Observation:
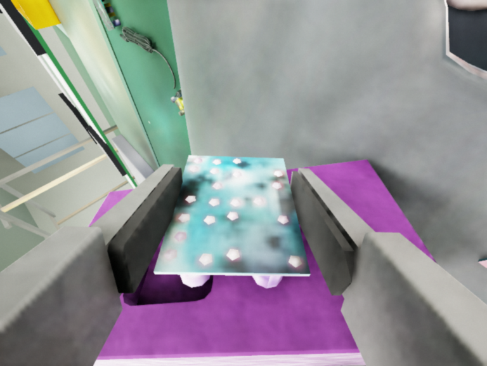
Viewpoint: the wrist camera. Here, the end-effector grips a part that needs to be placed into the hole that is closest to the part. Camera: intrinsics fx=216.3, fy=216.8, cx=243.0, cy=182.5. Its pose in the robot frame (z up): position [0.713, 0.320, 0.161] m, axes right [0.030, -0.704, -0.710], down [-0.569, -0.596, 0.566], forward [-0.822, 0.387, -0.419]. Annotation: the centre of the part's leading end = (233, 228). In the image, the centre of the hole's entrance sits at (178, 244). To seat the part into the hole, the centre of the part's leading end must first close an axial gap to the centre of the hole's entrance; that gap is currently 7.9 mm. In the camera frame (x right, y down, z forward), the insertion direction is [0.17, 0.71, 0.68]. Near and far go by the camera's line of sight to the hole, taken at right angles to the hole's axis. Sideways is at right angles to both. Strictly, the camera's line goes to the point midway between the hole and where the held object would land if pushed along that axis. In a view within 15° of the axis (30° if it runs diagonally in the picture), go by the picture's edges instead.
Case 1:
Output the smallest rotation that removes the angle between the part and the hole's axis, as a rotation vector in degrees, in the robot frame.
[3, -9, 8]
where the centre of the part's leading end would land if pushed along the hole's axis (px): (237, 238)

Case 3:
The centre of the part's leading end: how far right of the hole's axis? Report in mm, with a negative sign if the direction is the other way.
+23

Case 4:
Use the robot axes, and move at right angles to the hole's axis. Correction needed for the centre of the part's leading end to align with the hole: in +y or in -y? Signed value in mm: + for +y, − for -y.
+18
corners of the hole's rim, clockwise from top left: (156, 206), (221, 198), (210, 301), (118, 306)

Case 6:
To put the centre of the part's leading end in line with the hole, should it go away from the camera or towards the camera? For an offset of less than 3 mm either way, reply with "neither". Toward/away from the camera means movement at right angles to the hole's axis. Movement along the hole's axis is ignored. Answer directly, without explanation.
away

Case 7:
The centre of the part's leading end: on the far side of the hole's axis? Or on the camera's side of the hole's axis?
camera's side

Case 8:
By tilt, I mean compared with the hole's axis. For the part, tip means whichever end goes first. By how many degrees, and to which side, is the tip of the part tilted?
11° to the left
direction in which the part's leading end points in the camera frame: [-0.04, 0.73, 0.68]

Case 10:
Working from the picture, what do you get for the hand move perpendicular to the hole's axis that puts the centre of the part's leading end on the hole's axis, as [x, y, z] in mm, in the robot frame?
[-5.3, 18.1, 19.3]
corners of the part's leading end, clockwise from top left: (200, 186), (270, 189), (283, 290), (177, 288)
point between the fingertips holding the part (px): (236, 183)
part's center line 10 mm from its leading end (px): (234, 213)
